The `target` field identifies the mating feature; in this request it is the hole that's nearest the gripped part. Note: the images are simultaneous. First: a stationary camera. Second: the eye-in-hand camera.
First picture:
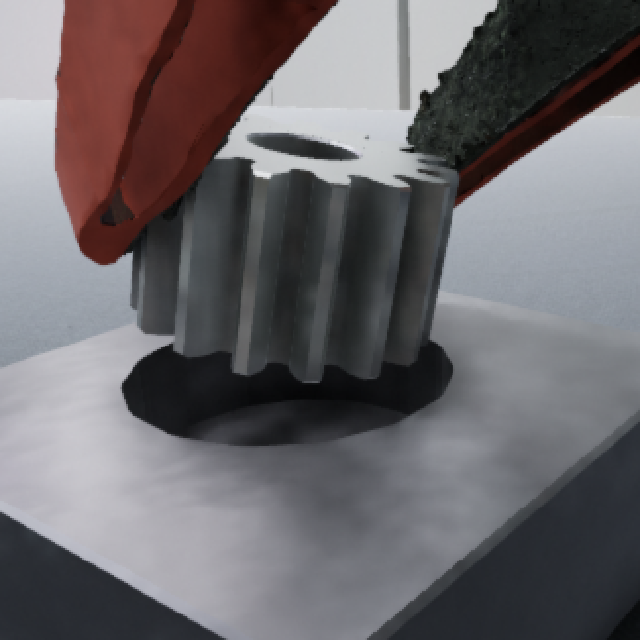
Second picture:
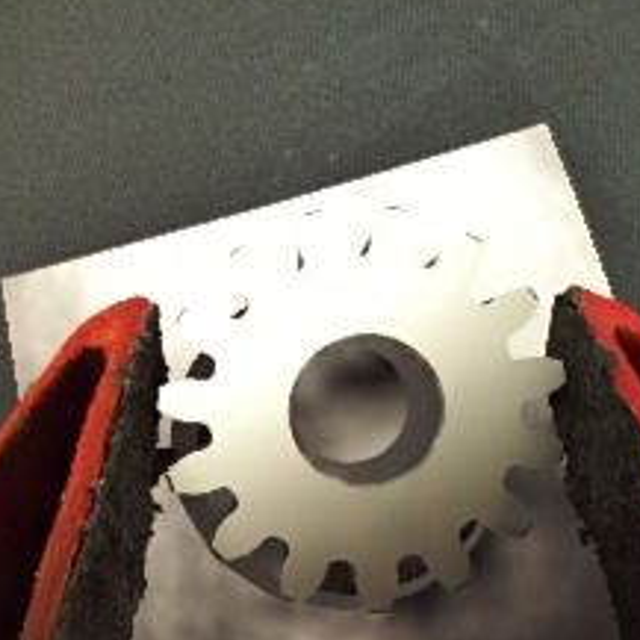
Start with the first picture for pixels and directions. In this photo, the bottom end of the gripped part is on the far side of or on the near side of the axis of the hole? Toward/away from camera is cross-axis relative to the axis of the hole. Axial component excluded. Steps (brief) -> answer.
Leading end at (282, 320), hole at (290, 370)
Gap along the axis ≈ 5.9 mm
Pushed straight in, it lands at (285, 357)
Its miss has a component of 12.8 px to the far side
Scale that way ≈ 2.61 px/mm
Offset = 12.8 / 2.61 = 4.9 mm
Answer: far side
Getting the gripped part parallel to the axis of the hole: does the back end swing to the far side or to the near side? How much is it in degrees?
2° to the far side
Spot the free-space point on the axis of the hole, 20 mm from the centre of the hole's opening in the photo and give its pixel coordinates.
(280, 232)
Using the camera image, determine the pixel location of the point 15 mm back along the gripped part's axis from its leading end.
(295, 219)
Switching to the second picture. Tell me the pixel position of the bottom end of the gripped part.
(349, 404)
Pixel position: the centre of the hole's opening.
(338, 441)
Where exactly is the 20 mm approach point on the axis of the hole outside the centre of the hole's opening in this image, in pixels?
(322, 432)
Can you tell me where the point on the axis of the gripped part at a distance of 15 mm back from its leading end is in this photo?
(359, 407)
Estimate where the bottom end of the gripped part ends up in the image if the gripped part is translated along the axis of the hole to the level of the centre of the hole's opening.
(352, 408)
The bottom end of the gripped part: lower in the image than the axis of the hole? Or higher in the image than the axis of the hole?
higher
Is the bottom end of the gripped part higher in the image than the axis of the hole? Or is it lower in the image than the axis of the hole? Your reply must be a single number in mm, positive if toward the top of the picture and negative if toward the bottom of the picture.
4.5
